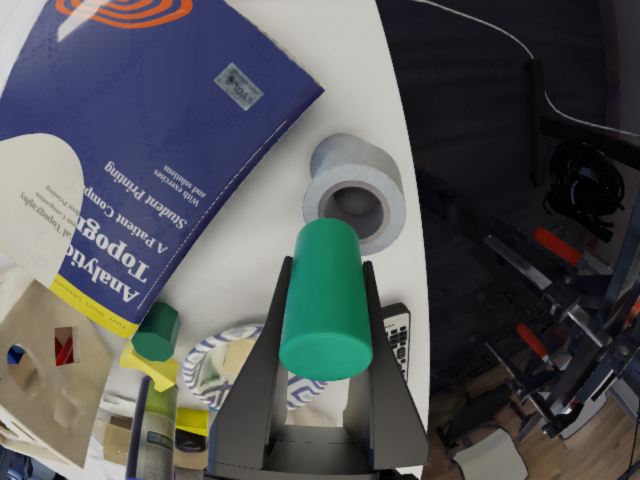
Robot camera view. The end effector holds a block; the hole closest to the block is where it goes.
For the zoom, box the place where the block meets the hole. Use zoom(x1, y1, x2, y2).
zoom(180, 100, 450, 370)
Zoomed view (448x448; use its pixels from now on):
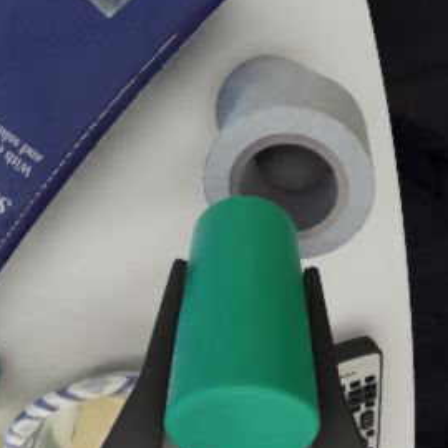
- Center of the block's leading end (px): (244, 239)
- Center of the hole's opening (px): (288, 190)
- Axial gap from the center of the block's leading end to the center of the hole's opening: 22.2 mm
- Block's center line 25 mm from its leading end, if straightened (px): (227, 298)
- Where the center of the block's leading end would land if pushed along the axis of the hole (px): (256, 200)
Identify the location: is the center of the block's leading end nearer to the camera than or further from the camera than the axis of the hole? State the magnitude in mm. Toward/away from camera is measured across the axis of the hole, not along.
6.1 mm further
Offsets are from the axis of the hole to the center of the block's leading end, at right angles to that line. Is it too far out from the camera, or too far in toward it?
Too far out from the camera, 6.1 mm.
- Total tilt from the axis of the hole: 9°
